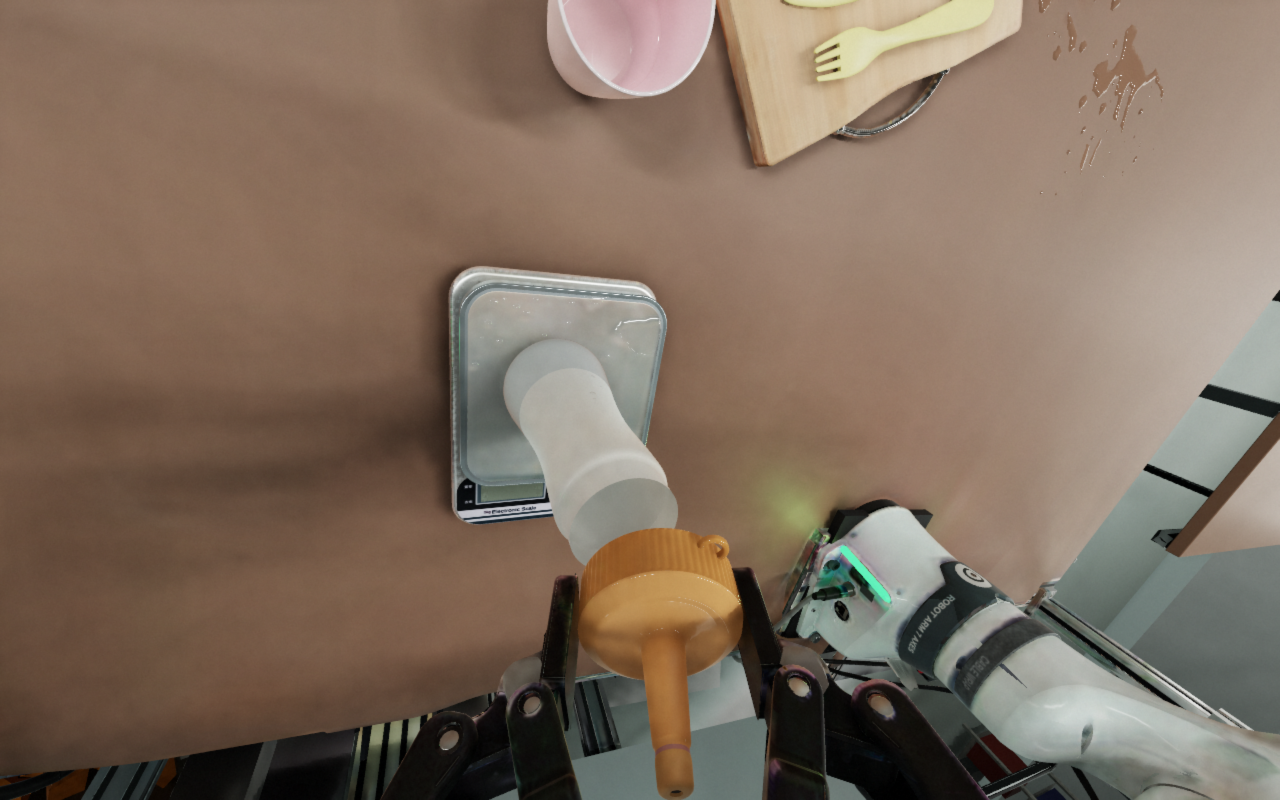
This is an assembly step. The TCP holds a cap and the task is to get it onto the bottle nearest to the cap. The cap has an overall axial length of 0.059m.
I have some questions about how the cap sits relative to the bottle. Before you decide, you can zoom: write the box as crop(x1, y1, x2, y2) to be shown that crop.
crop(380, 230, 950, 800)
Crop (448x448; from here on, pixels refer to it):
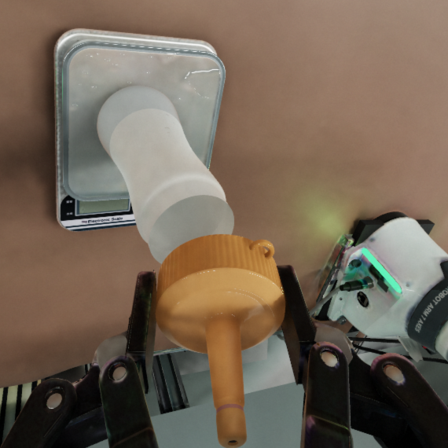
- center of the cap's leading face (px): (217, 278)
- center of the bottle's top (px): (185, 217)
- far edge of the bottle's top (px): (199, 246)
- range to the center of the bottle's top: 20.1 cm
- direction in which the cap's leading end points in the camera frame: [-0.04, -0.46, 0.89]
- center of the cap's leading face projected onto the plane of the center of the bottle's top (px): (186, 216)
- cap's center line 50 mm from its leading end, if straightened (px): (276, 394)

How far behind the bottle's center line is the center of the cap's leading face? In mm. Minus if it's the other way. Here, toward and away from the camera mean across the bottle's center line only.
-0.1

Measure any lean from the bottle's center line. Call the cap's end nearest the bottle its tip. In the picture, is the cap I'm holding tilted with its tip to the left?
No

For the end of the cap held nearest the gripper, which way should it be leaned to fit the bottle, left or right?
right
